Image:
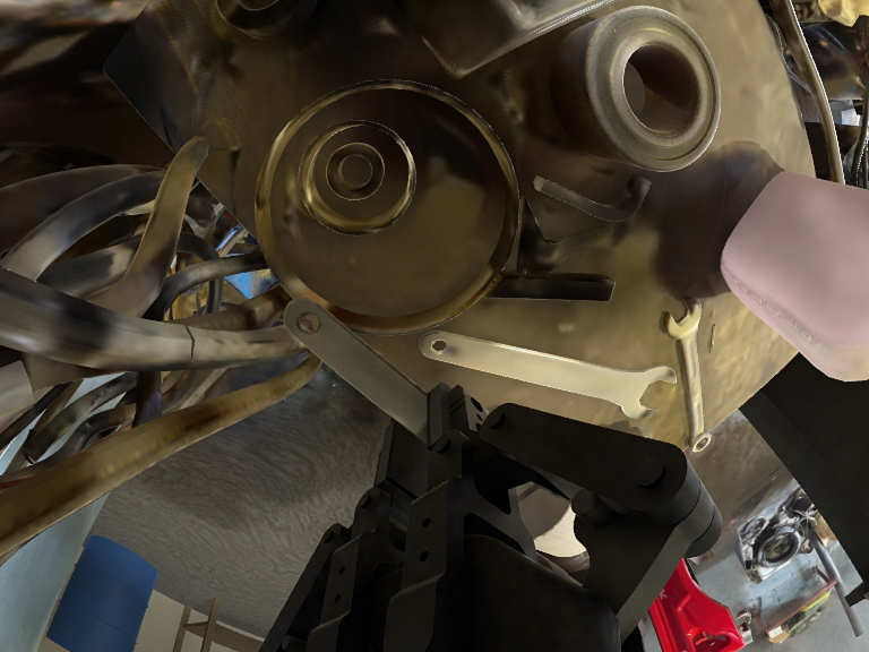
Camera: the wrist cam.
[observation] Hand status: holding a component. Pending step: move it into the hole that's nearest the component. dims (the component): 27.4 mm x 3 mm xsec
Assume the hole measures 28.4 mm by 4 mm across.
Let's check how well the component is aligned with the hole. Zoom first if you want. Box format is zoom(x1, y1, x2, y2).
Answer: zoom(360, 360, 610, 610)
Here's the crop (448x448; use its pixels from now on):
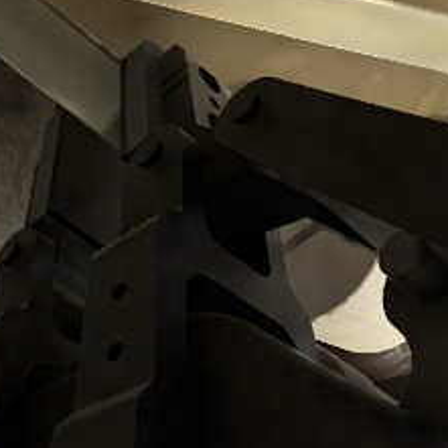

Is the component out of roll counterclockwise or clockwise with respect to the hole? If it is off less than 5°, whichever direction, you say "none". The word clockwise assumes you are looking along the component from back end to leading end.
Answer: counterclockwise

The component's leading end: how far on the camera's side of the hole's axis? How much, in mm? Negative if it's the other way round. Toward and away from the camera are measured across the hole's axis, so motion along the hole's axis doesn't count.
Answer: 4

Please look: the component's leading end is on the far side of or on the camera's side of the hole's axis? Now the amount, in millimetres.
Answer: 4 mm to the camera's side

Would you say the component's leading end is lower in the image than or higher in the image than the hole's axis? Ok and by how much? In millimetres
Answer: 2 mm lower

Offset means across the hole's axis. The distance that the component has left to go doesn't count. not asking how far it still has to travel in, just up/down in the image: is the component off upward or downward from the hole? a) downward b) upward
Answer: a

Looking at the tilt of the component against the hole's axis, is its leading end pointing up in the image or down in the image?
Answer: down

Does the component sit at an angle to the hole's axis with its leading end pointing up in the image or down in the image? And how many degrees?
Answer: 5° down

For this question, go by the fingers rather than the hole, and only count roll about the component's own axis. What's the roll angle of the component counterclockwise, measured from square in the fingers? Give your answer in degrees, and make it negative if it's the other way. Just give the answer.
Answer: 7
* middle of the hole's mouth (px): (306, 233)
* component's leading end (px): (297, 237)
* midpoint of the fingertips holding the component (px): (129, 122)
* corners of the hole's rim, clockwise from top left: (267, 254), (344, 199), (348, 210), (269, 265)
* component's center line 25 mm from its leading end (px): (240, 196)
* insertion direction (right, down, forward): [0.74, 0.57, 0.37]
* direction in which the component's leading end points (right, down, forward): [0.69, 0.64, 0.34]
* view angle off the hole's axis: 43°
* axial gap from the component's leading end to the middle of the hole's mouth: 7 mm
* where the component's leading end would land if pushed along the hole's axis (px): (312, 244)
